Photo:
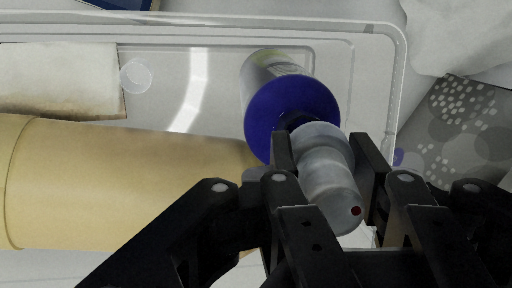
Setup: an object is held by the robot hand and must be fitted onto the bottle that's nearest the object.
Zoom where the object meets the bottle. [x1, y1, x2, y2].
[240, 70, 420, 250]
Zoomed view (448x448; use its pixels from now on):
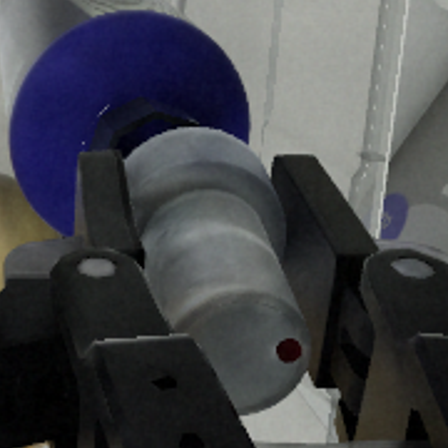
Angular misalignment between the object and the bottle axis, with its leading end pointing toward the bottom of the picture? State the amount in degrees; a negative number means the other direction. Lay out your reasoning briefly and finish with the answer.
Leading end at (188, 203)
30 mm back along its center line: (224, 289)
If it were straight, that would be at (249, 272)
The difference has a component of 16.0 px toward the bottom of the picture
At about 6.47 px/mm, that's 16.0 / 6.47 = 2.5 mm
Its tail end leans asin(2.5 / 30) = 5° that way, so its leading end points toward the top of the picture
Answer: -5
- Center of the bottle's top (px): (157, 169)
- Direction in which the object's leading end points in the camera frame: [-0.04, -0.39, 0.92]
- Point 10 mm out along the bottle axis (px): (172, 186)
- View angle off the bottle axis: 23 degrees
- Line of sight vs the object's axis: 26 degrees
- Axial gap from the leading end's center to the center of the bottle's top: 19.4 mm
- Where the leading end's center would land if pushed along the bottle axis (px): (159, 169)
